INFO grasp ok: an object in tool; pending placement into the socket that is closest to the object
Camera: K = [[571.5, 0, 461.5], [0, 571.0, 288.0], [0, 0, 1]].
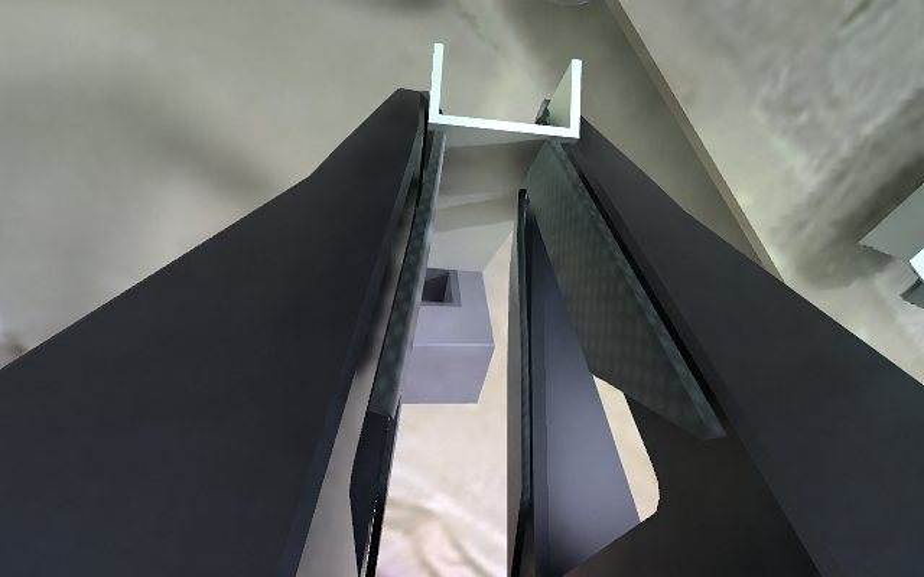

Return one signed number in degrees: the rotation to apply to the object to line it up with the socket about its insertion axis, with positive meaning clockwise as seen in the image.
-5

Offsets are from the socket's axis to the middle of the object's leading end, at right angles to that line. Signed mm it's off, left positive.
-6.9 mm

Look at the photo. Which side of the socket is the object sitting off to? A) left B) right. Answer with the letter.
B

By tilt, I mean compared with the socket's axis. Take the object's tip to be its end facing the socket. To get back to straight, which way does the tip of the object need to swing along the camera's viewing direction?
Toward the camera

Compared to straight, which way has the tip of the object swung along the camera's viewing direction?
Away from the camera

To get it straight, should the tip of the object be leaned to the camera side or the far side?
Lean it 33° to the camera side.

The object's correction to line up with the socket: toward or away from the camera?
Away

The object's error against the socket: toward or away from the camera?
Toward
